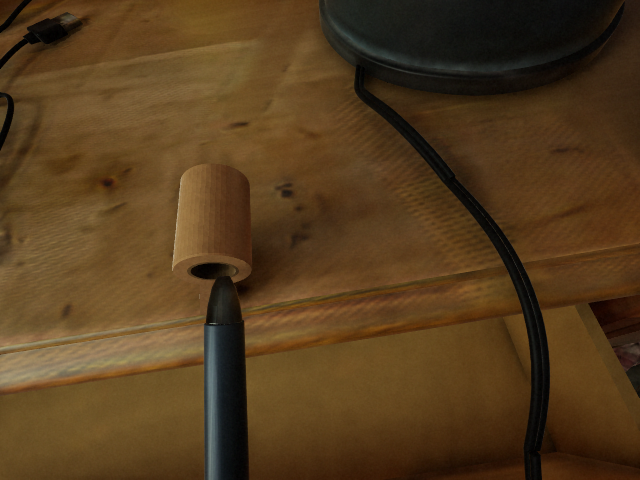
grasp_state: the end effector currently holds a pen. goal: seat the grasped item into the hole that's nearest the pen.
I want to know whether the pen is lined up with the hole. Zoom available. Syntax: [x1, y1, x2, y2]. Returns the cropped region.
[110, 170, 360, 420]
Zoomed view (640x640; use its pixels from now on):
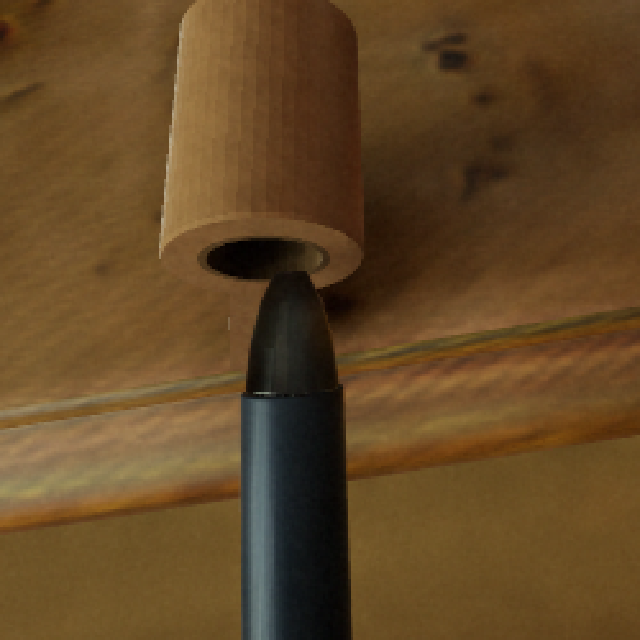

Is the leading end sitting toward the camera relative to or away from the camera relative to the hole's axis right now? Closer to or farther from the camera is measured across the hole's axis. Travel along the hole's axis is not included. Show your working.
Leading end at (290, 269), hole at (265, 260)
Gap along the axis ≈ 2.5 mm
Pushed straight in, it lands at (291, 248)
Its miss has a component of 11.7 px toward the camera
Scale that way ≈ 3.79 px/mm
Offset = 11.7 / 3.79 = 3.1 mm
So: Toward

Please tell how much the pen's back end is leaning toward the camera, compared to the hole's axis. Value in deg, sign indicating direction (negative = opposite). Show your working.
If it were straight, the pen would be seen about 67° from end-on
It's seen about 82° from end-on
Its back end leans 82 - 67 = 15° away from the camera, so its leading end points toward the camera
So: -15

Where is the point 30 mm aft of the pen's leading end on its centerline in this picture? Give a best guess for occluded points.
(295, 577)

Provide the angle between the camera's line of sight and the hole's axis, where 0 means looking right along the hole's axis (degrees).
66 degrees
